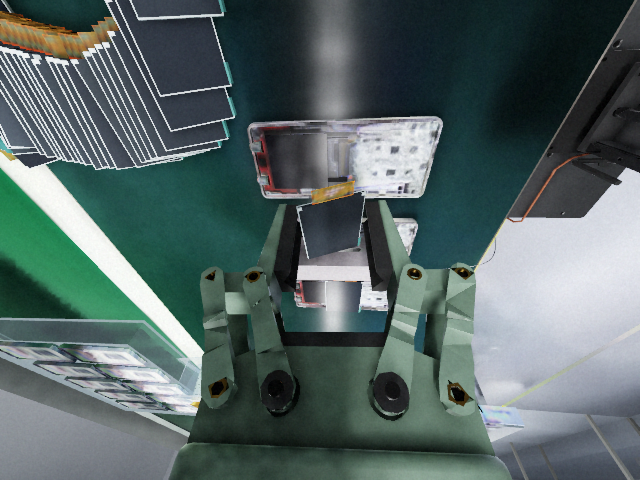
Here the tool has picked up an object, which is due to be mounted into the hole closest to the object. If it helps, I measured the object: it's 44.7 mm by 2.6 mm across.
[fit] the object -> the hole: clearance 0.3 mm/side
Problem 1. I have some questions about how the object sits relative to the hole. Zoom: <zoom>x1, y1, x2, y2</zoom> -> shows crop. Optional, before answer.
<zoom>280, 150, 410, 280</zoom>
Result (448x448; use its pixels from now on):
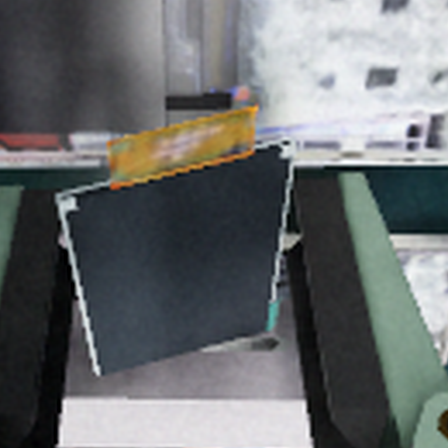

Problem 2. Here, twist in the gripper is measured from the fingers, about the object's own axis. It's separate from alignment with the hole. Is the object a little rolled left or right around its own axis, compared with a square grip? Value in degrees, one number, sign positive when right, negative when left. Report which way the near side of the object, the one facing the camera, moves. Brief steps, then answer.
Across its leading end, its midline runs from (96, 375) to (276, 326)
Square in the fingers, that would run from (94, 352) to (282, 348)
So it's rolled about 16° right
So: 16

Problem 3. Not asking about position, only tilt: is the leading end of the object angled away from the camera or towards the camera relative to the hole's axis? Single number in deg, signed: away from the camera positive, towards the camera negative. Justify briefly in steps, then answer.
If it were straight, the object would be seen about 22° from end-on
It's seen about 31° from end-on
Its tail end leans 31 - 22 = 9° away from the camera, so its leading end points towards the camera
So: -9

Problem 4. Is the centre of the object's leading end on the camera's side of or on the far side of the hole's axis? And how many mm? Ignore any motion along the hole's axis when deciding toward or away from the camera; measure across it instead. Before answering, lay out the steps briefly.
Leading end at (187, 350), hole at (184, 343)
Gap along the axis ≈ 1.8 mm
Pushed straight in, it lands at (187, 353)
Its miss has a component of 9.6 px towards the camera
Scale that way ≈ 3.87 px/mm
Offset = 9.6 / 3.87 = 2.5 mm
So: 2.5 mm to the camera's side

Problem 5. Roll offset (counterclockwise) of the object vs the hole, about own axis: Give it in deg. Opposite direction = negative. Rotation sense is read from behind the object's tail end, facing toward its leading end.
18

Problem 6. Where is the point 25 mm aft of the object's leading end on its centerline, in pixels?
(184, 289)

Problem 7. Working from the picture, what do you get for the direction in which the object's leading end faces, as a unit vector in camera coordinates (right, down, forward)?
[0.08, 0.55, 0.83]

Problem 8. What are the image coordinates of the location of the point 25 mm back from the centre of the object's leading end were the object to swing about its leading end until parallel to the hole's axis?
(184, 305)
